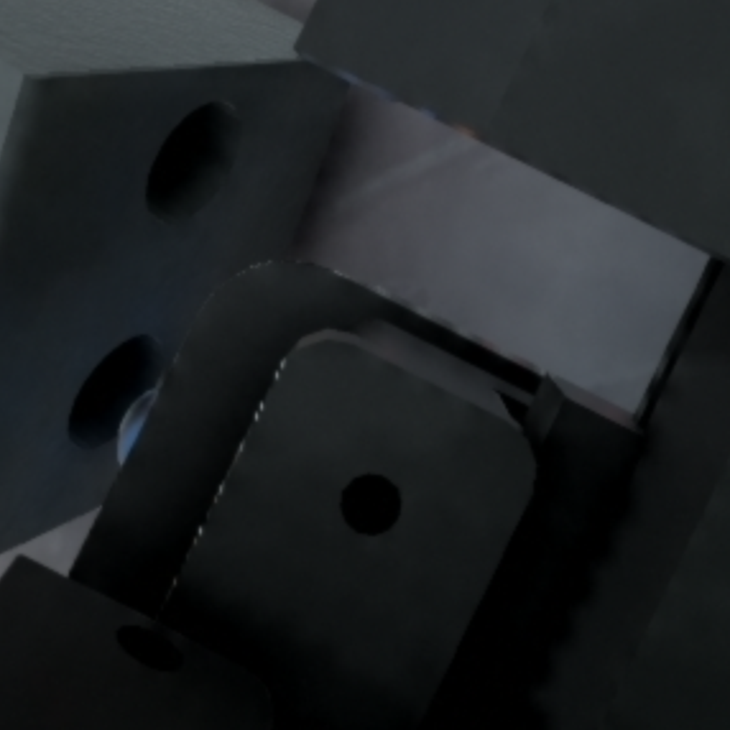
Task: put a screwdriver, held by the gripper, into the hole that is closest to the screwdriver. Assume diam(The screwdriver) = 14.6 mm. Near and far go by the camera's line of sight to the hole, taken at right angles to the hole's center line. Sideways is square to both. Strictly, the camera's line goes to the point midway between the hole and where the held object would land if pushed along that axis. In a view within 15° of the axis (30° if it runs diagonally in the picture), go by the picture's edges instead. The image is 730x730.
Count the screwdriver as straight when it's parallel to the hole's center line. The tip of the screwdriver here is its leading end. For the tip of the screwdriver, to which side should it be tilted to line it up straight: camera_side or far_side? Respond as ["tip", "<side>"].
["tip", "camera_side"]
